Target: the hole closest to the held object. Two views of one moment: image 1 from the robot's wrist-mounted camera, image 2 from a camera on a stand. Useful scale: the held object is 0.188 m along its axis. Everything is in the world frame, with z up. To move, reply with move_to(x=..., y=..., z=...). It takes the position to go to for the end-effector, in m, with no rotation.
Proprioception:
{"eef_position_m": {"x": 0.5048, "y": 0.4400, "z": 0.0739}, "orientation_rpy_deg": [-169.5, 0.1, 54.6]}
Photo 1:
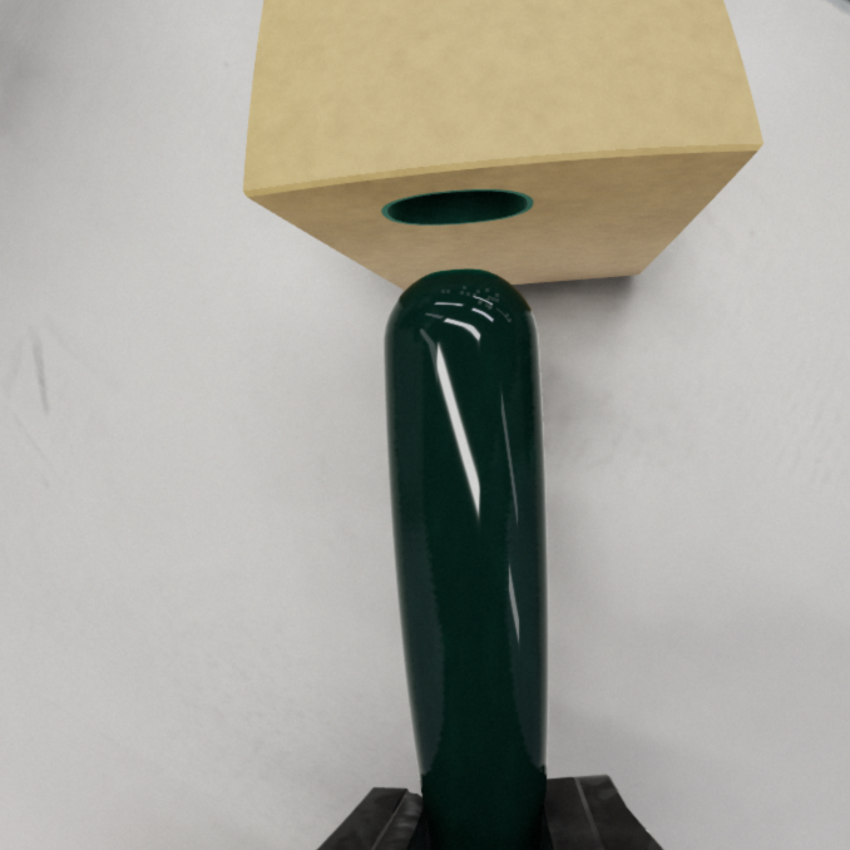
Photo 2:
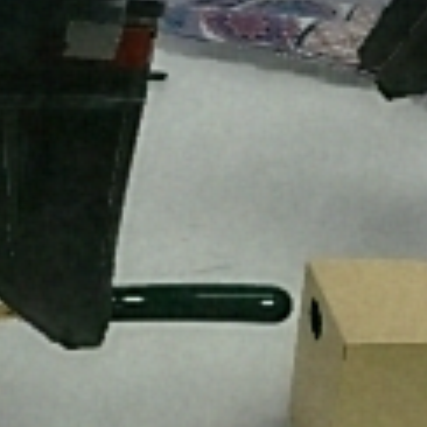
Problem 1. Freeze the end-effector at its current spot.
move_to(x=0.5048, y=0.4400, z=0.0739)
